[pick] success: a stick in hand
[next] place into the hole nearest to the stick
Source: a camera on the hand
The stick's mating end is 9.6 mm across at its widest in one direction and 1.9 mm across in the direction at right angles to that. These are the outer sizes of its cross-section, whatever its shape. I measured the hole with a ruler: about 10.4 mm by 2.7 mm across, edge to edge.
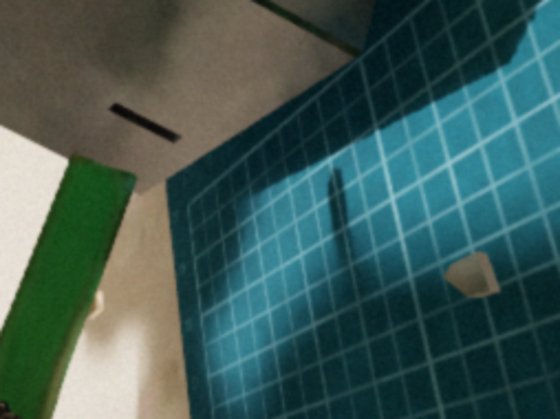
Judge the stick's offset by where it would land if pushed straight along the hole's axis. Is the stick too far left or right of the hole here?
left
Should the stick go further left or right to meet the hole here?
right
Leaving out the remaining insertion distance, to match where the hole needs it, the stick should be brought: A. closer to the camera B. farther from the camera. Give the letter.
A
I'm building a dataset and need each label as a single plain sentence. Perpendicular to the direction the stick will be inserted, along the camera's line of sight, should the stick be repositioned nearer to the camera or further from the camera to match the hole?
It should be repositioned nearer to the camera.
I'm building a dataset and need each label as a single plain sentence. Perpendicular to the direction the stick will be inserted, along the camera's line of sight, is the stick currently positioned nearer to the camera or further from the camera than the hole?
It is positioned further from the camera.
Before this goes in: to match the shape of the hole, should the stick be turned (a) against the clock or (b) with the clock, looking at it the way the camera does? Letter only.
b
